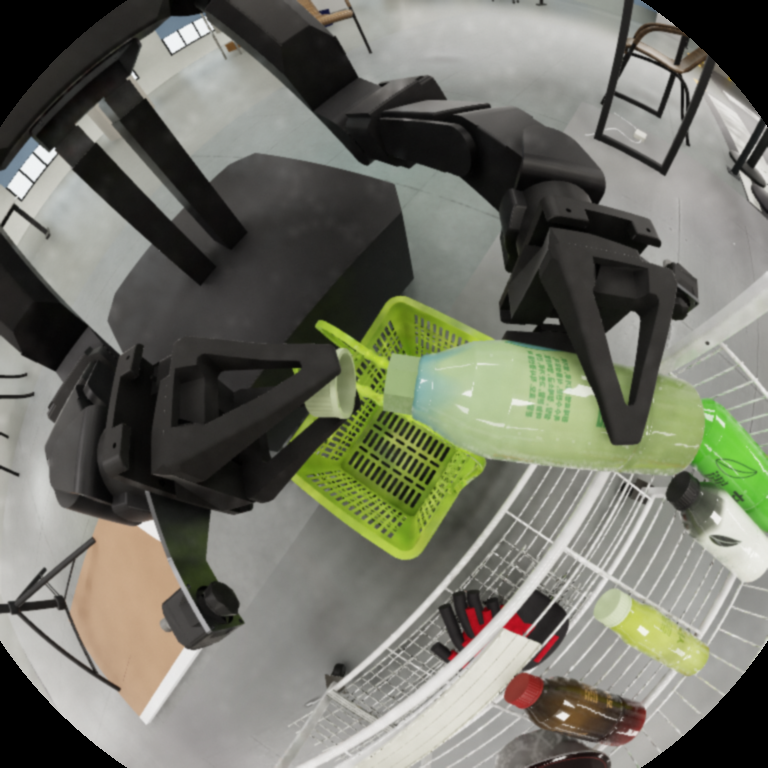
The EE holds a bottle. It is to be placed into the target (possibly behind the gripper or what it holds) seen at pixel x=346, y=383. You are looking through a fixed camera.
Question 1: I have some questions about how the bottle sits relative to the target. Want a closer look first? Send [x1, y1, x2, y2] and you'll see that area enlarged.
[290, 180, 650, 540]
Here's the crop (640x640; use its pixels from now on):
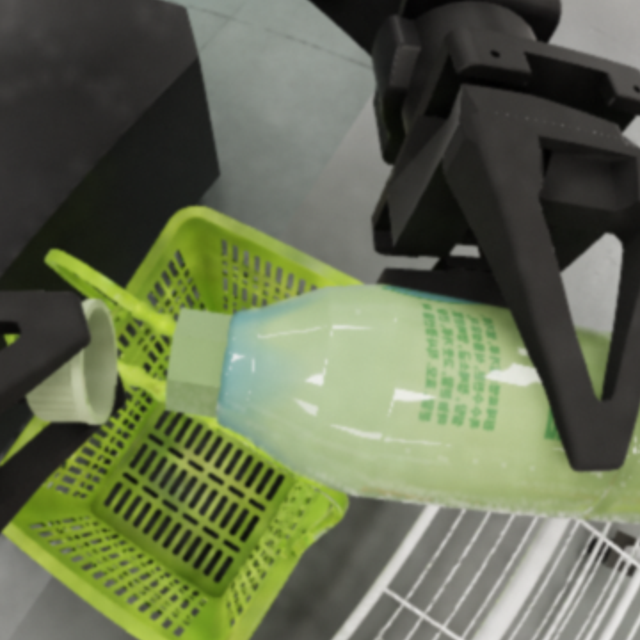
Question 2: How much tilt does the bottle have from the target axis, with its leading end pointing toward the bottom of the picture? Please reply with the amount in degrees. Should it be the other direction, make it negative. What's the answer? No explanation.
-9.8
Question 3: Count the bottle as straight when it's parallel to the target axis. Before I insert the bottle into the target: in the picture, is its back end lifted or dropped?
Dropped
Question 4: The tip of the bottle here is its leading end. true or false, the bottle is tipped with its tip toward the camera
true
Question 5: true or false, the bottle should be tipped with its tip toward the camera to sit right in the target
false
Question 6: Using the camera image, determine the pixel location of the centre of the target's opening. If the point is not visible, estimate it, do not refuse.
[100, 361]
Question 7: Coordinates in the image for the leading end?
[175, 359]
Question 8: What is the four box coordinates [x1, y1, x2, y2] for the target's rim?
[83, 306, 114, 416]
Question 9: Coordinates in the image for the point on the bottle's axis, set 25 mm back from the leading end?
[274, 375]
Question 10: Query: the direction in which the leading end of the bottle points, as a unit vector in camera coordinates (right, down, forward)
[-0.98, -0.15, 0.12]
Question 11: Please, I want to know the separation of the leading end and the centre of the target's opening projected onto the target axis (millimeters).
19.4
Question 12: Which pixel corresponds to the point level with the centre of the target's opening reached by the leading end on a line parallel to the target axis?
[100, 361]
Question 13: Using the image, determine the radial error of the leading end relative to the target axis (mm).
0.1
